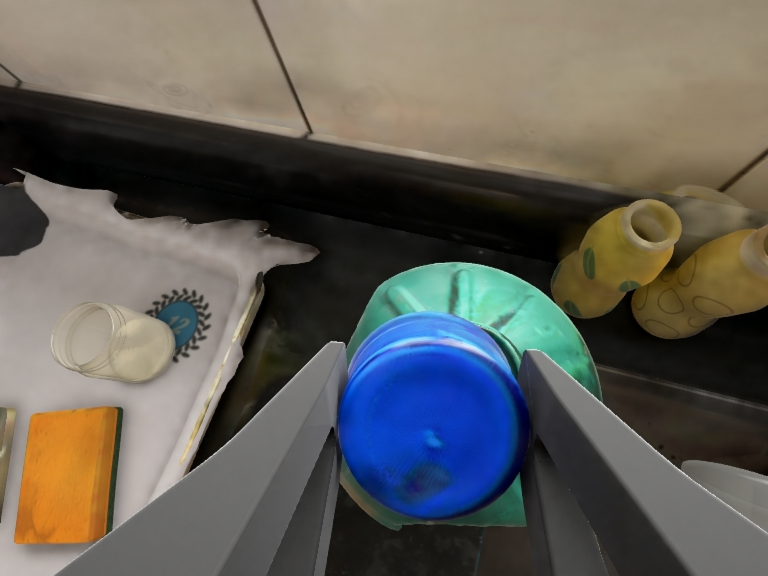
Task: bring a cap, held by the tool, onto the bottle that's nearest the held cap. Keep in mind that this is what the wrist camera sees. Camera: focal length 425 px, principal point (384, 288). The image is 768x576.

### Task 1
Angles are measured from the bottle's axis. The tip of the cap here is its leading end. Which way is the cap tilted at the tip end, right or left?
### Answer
Left
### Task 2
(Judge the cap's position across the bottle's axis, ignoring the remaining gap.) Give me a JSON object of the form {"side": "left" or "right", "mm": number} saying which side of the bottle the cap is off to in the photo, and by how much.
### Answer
{"side": "left", "mm": 9}
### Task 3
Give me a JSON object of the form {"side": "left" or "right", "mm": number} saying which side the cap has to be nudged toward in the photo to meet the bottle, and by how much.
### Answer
{"side": "right", "mm": 9}
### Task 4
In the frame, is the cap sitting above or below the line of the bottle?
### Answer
Below
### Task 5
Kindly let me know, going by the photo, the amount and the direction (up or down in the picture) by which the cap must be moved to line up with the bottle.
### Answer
Up, 3 mm
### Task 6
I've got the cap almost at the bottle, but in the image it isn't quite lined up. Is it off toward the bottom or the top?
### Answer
bottom
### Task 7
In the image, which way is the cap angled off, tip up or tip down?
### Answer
Tip up
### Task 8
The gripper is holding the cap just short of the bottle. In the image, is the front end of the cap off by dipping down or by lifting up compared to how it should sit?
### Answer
up
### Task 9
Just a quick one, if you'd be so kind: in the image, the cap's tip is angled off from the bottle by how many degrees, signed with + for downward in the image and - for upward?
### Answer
-23°
